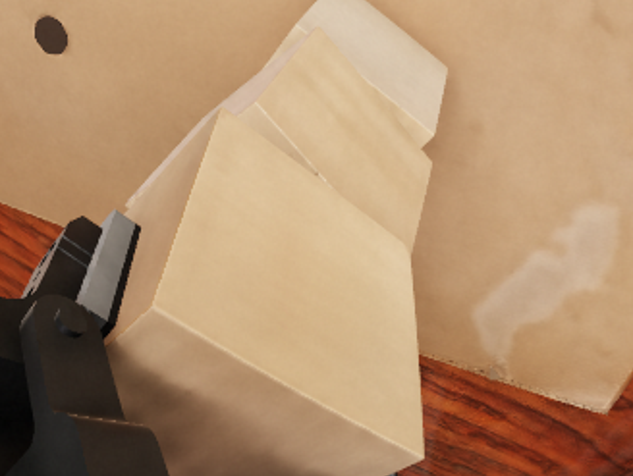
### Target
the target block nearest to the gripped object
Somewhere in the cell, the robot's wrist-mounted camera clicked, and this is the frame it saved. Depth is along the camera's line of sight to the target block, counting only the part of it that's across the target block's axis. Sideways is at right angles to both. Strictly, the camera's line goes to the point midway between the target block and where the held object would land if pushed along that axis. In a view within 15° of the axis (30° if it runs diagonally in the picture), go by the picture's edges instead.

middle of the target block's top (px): [256, 238]
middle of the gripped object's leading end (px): [247, 247]
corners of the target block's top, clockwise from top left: [122, 205], [255, 99], [408, 274], [257, 342]
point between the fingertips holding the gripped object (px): [222, 328]
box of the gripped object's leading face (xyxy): [97, 103, 410, 350]
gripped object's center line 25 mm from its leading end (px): [232, 319]
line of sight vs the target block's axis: 43.1 deg
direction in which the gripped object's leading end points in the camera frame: [0.11, -0.57, 0.81]
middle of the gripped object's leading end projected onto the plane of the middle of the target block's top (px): [261, 223]
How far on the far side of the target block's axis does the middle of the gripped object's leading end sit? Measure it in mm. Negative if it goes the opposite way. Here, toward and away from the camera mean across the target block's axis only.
-5.8
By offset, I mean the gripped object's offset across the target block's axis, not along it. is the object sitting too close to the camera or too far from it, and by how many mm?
too close to the camera, 5.8 mm
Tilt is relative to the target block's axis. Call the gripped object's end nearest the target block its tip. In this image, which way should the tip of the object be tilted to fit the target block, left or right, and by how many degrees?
Right, 12.4 degrees
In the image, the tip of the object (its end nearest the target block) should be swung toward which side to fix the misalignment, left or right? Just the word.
right
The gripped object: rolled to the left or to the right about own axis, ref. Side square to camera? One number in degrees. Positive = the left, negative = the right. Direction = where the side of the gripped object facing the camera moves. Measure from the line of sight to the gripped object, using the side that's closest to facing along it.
-29.2
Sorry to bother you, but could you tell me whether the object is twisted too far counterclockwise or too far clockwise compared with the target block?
Counterclockwise
